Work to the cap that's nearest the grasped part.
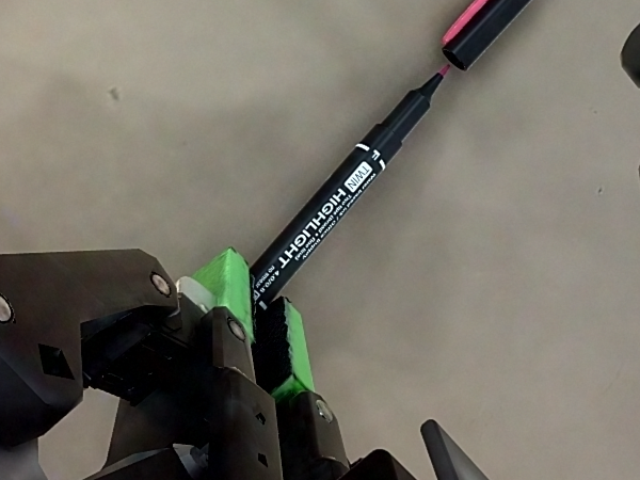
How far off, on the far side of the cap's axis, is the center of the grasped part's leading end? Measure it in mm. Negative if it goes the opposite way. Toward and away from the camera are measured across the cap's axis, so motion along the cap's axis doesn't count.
-1.9

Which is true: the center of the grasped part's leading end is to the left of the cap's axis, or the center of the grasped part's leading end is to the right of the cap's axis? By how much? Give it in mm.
right, 0.1 mm

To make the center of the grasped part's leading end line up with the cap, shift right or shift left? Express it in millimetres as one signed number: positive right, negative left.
-0.1

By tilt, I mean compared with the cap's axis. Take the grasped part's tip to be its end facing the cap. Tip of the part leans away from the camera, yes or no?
Yes

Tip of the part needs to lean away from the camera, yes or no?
No

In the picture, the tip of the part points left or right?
left

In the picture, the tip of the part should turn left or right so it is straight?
right

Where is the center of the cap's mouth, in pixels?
(453, 59)

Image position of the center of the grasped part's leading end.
(449, 64)

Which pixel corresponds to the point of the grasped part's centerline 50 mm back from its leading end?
(348, 182)

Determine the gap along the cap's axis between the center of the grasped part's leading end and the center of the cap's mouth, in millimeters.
2.6 mm

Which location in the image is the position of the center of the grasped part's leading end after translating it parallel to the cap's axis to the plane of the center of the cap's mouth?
(455, 58)
